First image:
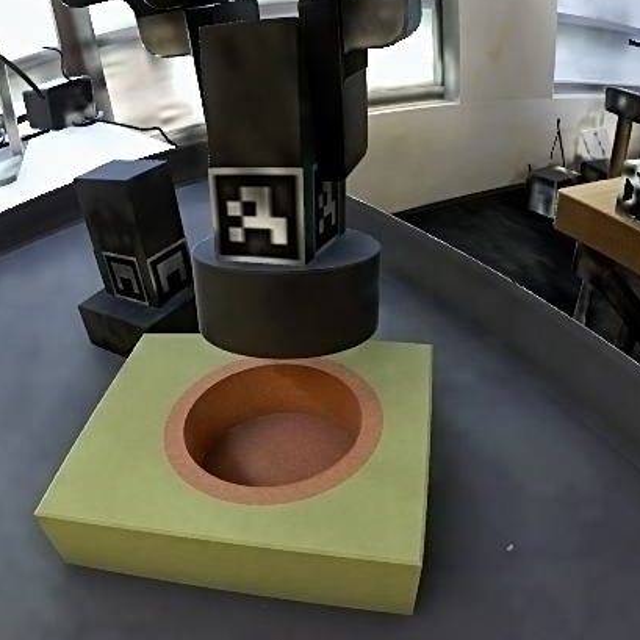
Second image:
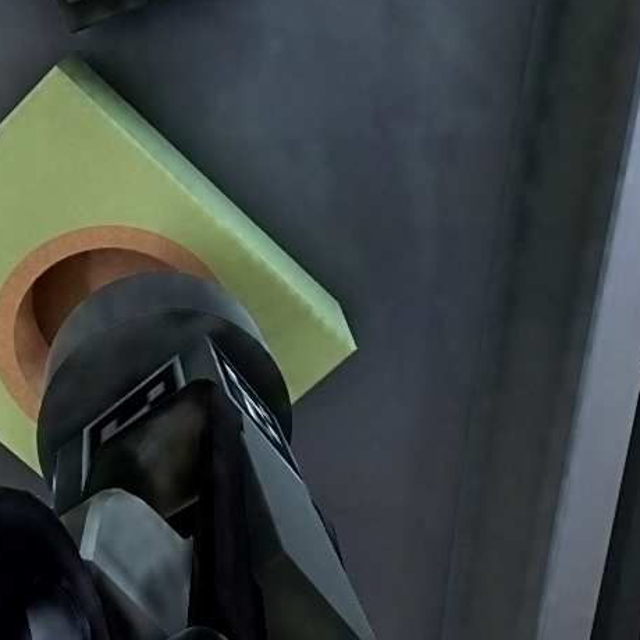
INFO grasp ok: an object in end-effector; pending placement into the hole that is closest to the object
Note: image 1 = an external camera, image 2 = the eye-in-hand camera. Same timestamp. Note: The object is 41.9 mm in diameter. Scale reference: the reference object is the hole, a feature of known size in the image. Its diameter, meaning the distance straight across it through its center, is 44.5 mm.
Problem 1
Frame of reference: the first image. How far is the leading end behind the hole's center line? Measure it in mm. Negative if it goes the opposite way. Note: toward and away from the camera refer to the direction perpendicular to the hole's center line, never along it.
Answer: +9.8
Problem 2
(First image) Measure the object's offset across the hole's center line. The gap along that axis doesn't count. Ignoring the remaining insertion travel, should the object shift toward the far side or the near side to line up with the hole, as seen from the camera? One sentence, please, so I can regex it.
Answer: It should shift toward the near side.
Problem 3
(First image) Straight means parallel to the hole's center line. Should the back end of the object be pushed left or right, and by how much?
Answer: Left, 5°
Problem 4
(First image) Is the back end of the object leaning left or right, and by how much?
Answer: Right, 5°
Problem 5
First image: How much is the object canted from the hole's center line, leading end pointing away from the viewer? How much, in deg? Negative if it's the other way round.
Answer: -9
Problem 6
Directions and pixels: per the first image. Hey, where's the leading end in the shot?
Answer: [288, 320]
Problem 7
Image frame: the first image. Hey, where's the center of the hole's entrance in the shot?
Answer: [271, 418]
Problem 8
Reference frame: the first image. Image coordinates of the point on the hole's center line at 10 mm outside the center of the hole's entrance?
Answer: [267, 386]
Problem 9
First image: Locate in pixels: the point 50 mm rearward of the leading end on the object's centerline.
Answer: [280, 104]
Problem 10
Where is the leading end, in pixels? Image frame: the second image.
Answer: [157, 377]
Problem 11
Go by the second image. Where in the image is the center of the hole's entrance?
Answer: [113, 342]
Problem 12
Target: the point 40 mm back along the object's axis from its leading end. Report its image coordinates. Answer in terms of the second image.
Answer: [184, 523]
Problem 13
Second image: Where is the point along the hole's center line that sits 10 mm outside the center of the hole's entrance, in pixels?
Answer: [108, 368]
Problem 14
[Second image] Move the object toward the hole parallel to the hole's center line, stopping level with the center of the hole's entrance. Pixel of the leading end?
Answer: [162, 320]
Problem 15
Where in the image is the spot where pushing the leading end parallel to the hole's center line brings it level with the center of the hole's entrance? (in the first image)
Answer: [296, 389]
